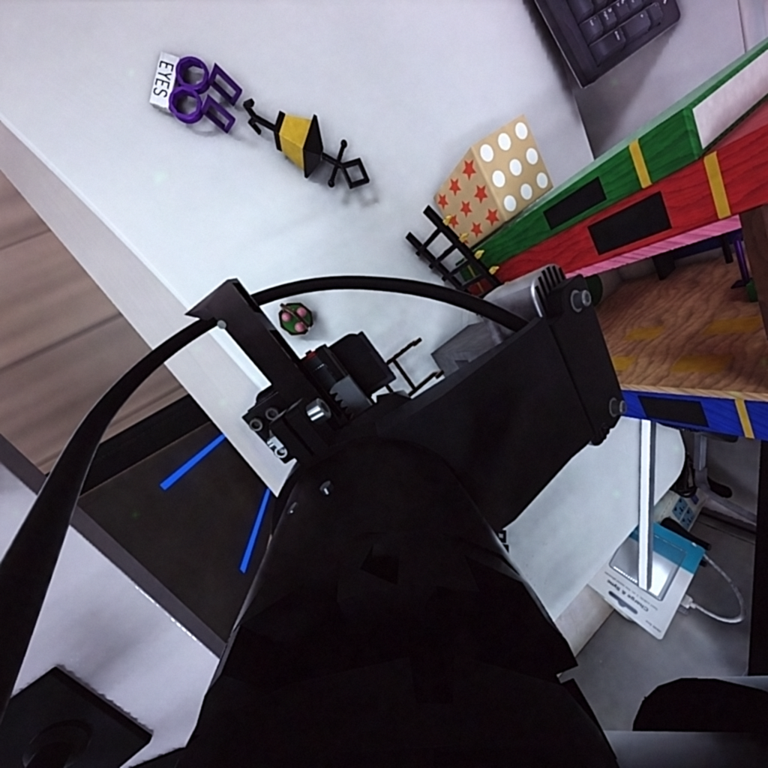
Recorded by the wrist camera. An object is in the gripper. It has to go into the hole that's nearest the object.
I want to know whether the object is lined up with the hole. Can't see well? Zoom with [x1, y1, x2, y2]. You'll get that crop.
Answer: [340, 230, 540, 430]
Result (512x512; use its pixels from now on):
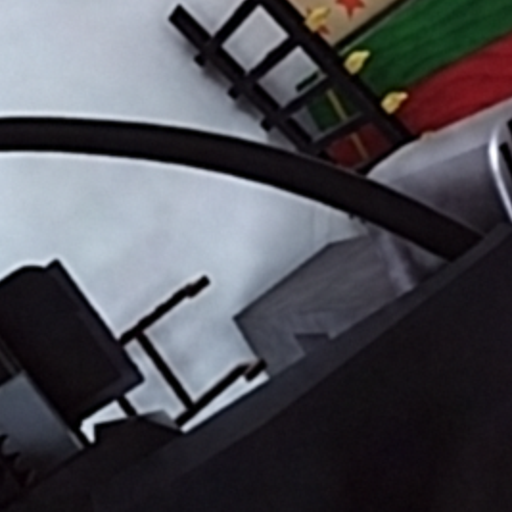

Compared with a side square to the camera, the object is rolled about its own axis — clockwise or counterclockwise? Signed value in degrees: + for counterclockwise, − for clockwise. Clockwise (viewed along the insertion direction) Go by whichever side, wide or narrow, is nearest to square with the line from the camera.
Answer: -10.8

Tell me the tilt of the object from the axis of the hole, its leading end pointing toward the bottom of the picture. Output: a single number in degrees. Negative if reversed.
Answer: -2.2

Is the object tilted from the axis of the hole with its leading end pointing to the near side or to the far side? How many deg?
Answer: 4.2° to the far side

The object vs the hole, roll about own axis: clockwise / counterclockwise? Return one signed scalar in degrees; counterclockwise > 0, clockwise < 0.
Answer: 5.0

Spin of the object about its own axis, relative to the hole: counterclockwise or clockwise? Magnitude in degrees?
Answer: 5.0° counterclockwise

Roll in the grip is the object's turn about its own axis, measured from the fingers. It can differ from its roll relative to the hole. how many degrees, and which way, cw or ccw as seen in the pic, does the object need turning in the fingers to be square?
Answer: 5.1° cw

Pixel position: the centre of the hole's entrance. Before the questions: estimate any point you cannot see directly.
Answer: (336, 379)

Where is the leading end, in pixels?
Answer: (226, 324)

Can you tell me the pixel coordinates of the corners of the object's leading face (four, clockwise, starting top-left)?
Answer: (185, 284), (206, 274), (268, 365), (243, 369)

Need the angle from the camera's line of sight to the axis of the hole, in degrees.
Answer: 62.9

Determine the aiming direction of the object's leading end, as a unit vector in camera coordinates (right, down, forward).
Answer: [0.75, -0.61, 0.26]

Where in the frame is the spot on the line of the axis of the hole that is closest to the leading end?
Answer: (291, 416)

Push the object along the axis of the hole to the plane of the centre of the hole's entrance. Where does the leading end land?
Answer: (271, 289)

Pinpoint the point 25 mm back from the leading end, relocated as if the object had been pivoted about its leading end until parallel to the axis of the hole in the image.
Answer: (165, 371)
